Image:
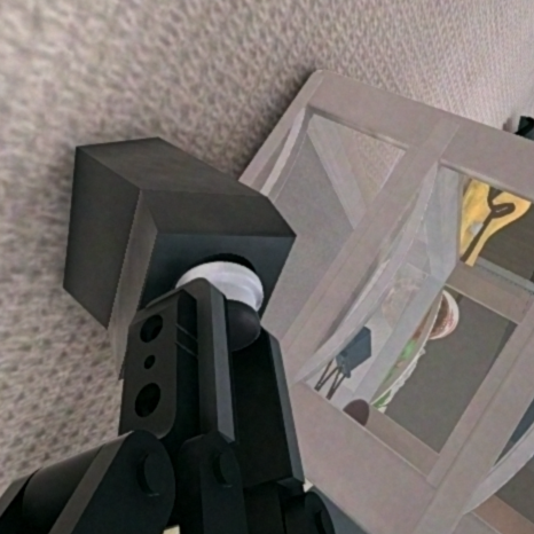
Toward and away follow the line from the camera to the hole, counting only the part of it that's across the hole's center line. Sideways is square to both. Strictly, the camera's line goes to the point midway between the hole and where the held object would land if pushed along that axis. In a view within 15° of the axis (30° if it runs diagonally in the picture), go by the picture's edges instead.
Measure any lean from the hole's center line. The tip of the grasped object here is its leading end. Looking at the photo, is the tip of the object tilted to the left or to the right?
To the right.
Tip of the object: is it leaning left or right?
Right.
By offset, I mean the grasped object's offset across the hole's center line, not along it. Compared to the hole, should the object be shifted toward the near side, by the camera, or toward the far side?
Toward the far side, 4.2 mm.
